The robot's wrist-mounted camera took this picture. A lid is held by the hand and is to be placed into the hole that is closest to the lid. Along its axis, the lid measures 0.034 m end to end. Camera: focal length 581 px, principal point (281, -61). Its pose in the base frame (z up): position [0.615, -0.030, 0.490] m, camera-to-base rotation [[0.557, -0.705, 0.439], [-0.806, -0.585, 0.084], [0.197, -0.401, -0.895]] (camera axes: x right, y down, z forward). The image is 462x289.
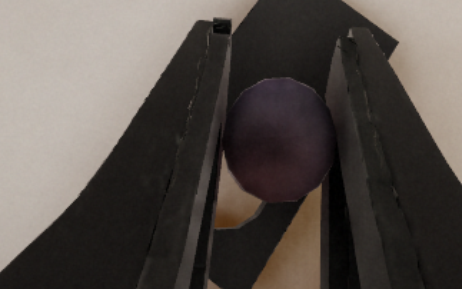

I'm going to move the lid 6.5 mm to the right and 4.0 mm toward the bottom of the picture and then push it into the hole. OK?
No. That move goes the wrong way. Tilt the lid's rear end 8° to the right and 2° toward the top of the picture, pivoting on its leading end. Move the lid 6.5 mm to the left and 4.0 mm toward the bottom of the picture. Then push it straight in.
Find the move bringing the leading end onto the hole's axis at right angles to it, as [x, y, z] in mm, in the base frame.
[-7.0, 3.0, 0.0]
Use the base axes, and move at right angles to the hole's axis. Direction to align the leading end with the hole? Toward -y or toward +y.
+y
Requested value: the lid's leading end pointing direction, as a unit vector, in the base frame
[0.11, -0.09, -0.99]
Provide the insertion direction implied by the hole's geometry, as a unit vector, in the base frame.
[0.00, 0.00, -1.00]
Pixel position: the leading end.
(269, 148)
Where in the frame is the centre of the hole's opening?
(227, 174)
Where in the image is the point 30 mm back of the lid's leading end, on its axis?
(278, 138)
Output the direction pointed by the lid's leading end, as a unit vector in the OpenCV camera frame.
[-0.06, 0.37, 0.93]
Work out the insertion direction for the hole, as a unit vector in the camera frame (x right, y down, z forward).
[-0.20, 0.40, 0.89]
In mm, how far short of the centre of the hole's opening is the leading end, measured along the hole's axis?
Unclear when looking along the axis: roughly 2 to 15 mm. A look from the side would settle it.
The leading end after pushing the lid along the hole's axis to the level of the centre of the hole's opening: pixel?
(262, 151)
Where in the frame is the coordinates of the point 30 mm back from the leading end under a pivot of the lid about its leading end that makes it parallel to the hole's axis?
(310, 129)
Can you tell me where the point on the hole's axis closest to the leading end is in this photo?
(232, 172)
